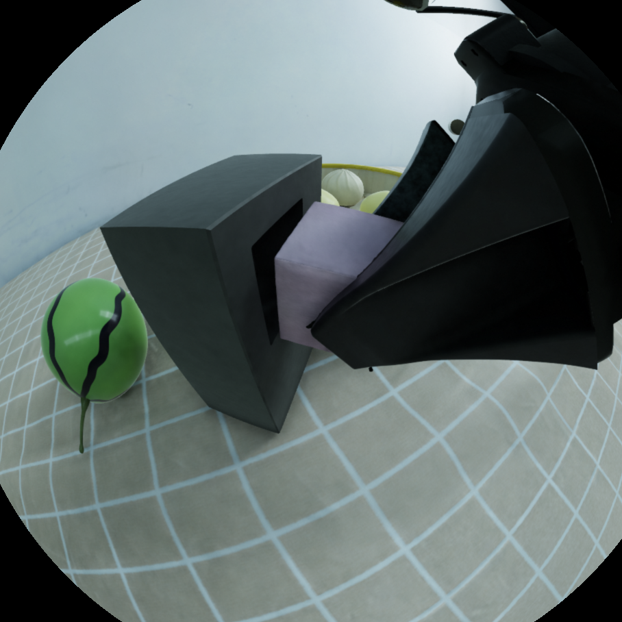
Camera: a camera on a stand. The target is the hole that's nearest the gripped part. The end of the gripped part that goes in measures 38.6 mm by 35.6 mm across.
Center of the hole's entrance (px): [285, 270]
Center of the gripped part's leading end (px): [294, 269]
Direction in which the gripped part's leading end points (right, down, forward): [-0.96, -0.25, 0.09]
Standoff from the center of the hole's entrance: 2.2 mm
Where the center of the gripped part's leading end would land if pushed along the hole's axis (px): [288, 268]
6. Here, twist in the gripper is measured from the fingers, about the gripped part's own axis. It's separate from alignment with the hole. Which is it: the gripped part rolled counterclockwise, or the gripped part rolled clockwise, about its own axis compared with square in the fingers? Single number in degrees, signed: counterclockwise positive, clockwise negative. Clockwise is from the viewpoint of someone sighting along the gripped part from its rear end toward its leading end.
8
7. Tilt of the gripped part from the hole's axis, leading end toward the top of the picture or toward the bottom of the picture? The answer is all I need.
Up
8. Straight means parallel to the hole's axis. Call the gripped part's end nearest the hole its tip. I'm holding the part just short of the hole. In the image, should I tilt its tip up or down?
Down
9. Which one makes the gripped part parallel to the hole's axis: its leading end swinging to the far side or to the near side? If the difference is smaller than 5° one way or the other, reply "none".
none
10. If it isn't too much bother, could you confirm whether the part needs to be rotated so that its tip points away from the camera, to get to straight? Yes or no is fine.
Yes
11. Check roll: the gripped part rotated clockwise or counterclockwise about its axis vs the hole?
Counterclockwise
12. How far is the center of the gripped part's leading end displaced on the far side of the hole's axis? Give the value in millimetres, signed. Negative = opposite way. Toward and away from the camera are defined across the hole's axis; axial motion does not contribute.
3.0
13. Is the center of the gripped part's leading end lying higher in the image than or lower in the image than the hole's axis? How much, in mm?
Higher, 0.8 mm
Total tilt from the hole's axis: 4°
